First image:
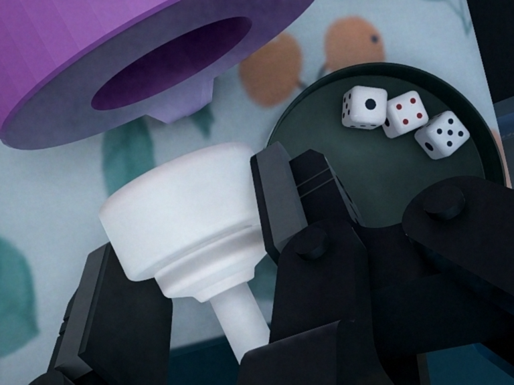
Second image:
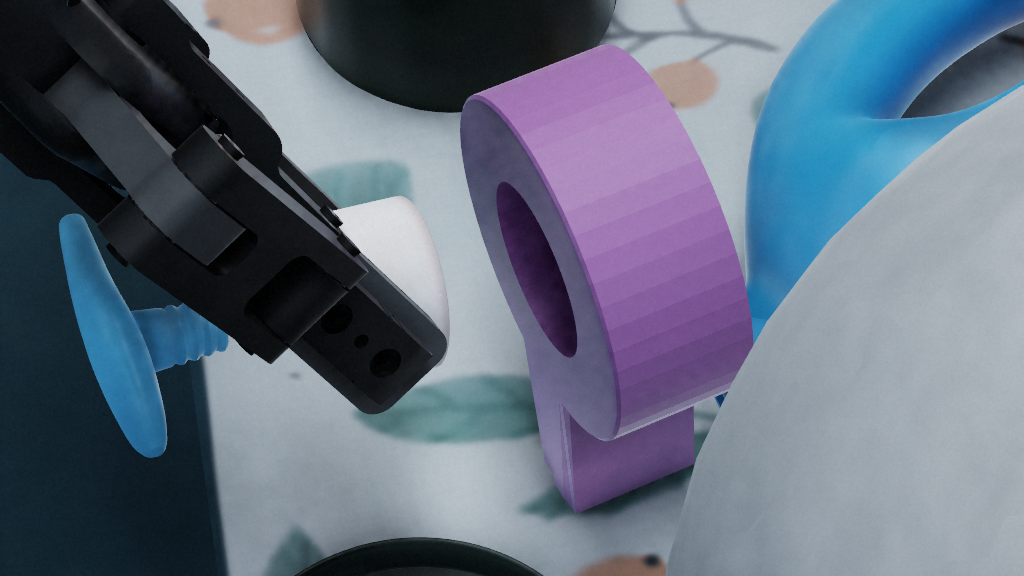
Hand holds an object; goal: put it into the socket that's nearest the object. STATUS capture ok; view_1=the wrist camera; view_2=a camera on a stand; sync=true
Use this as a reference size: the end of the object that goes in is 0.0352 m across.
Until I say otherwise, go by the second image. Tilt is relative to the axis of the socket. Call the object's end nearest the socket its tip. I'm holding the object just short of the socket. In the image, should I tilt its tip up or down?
Up
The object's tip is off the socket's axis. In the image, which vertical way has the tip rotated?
Down
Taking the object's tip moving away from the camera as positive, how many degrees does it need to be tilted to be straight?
-6.7°
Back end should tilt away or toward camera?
away
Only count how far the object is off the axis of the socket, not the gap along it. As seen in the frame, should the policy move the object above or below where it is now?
Below
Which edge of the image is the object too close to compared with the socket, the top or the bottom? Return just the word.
top
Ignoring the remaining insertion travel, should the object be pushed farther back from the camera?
No.
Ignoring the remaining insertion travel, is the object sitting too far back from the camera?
Yes.
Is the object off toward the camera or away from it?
away
